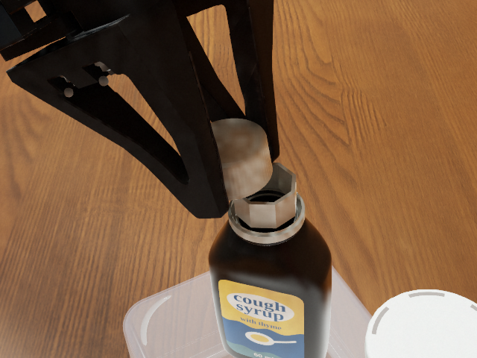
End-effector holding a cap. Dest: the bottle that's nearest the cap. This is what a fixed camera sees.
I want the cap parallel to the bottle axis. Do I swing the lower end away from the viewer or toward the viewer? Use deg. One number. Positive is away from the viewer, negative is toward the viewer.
4

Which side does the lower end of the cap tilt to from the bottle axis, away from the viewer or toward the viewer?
toward

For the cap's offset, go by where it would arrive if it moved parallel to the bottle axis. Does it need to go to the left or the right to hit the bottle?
right

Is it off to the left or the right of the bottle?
left

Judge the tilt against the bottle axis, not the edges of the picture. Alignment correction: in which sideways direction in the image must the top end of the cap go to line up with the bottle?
Right

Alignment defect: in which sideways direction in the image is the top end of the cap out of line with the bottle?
Left
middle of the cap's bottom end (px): (232, 174)
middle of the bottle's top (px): (264, 182)
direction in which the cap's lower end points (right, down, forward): [0.15, 0.77, 0.62]
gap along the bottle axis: 3.9 mm
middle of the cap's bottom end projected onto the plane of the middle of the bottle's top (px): (233, 181)
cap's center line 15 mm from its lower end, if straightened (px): (229, 143)
